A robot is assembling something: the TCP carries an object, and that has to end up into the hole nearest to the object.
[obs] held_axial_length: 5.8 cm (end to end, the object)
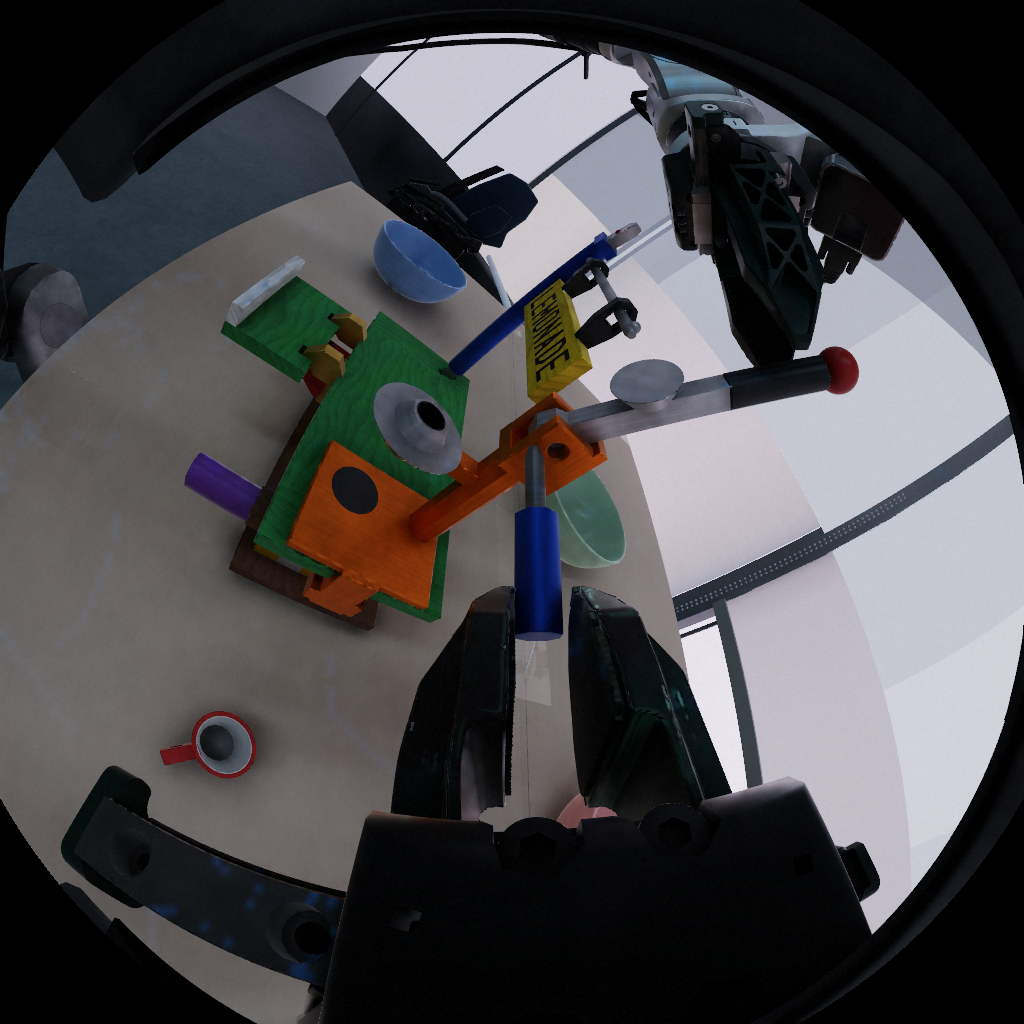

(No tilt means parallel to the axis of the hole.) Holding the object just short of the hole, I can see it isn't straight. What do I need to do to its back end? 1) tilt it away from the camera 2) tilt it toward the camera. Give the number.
2

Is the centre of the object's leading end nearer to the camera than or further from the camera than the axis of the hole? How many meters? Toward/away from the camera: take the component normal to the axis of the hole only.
nearer, 0.0032 m

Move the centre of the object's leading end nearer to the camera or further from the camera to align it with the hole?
further

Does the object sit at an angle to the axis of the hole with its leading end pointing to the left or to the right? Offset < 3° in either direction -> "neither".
neither

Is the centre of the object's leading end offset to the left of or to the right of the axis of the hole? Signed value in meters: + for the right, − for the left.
-0.0073

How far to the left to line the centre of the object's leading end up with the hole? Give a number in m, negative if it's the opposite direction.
-0.0073

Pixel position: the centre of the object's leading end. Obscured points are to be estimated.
x=534, y=448

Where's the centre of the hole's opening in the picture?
x=557, y=452

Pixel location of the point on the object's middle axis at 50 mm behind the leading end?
x=537, y=605

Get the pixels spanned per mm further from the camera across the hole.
2.3

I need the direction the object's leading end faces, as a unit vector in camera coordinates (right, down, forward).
[0.01, -0.88, 0.48]

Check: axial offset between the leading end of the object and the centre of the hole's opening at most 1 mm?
yes

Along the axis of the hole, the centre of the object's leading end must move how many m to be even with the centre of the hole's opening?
0.0009 m

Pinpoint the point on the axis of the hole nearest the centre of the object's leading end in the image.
x=557, y=454

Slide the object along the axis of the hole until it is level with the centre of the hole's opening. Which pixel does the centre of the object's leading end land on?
x=533, y=446

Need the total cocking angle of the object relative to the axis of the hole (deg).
10.3°
